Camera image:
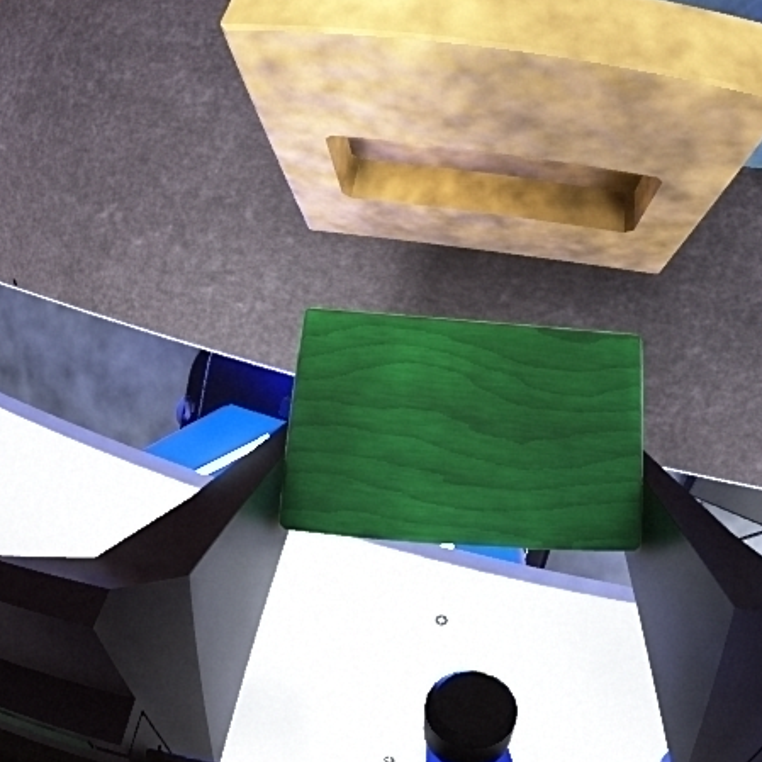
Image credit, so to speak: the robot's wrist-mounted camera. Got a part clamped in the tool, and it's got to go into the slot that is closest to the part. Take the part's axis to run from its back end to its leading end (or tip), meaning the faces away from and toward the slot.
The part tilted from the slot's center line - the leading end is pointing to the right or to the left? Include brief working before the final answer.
Leading end at (471, 337)
30 mm back along its center line: (463, 471)
If it were straight, that would be at (455, 470)
The difference has a component of 8.0 px to the right
At about 4.67 px/mm, that's 8.0 / 4.67 = 1.7 mm
Its back end leans asin(1.7 / 30) = 3° that way, so its leading end points to the left
Answer: left

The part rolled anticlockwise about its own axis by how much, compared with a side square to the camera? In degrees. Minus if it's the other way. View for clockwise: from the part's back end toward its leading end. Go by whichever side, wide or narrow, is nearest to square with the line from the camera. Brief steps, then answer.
Across its leading end, its midline runs from (313, 324) to (626, 349)
Square to the camera, that would run from (315, 326) to (628, 348)
So it's rolled about 2° clockwise
Answer: -2

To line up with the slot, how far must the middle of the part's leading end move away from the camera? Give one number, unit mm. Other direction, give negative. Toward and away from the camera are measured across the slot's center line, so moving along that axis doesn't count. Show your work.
Leading end at (471, 337), slot at (490, 185)
Gap along the axis ≈ 34.0 mm
Pushed straight in, it lands at (489, 203)
Its miss has a component of 18.3 px further from the camera
Scale that way ≈ 1.99 px/mm
Offset = 18.3 / 1.99 = 9.2 mm
Answer: -9.2

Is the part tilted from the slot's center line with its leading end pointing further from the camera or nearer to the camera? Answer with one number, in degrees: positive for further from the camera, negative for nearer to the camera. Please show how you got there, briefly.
If it were straight, the part would be seen about 74° from end-on
It's seen about 72° from end-on
Its back end leans 74 - 72 = 2° nearer to the camera, so its leading end points further from the camera
Answer: 2

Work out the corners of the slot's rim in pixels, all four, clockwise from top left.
(324, 134), (664, 178), (631, 233), (343, 196)

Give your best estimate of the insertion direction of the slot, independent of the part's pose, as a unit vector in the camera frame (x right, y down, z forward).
[0.11, -0.95, 0.29]

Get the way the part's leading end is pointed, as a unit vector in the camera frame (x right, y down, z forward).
[0.05, -0.94, 0.33]

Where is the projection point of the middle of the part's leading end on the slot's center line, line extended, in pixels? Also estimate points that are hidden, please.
(471, 325)
